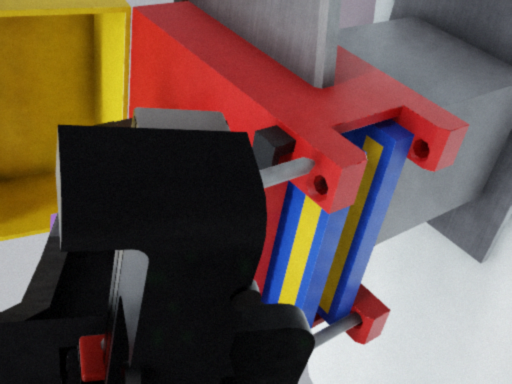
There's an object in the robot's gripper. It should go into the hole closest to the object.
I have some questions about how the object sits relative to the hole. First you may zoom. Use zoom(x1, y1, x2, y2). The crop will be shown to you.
zoom(240, 100, 370, 230)
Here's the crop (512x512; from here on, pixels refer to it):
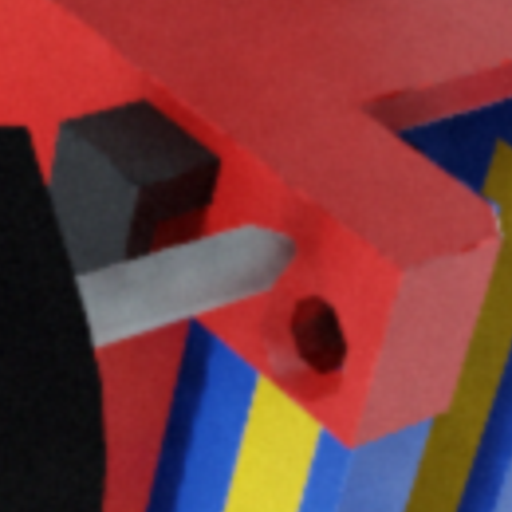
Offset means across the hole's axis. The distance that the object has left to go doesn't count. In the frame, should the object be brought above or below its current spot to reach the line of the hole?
Below
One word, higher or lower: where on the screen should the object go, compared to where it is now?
lower
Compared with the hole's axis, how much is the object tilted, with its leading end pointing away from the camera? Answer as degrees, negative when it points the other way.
4
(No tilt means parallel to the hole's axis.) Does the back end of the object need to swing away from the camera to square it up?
Yes
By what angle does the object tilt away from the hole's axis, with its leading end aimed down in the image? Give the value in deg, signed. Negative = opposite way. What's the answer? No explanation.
0
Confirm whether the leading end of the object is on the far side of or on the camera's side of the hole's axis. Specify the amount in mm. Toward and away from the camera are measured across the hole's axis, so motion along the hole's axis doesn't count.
4.2 mm to the camera's side
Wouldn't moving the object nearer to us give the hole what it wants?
No
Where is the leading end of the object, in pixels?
(289, 247)
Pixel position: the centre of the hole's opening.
(303, 340)
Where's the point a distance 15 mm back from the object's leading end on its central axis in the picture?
(171, 285)
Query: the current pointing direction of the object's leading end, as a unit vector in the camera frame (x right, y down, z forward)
[0.75, -0.25, 0.62]
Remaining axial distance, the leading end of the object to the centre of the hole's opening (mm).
1.4 mm
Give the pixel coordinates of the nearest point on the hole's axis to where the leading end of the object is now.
(292, 344)
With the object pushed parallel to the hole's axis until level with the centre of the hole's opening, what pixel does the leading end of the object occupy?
(300, 243)
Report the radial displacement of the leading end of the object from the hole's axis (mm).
9.5
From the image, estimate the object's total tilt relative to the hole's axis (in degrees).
4
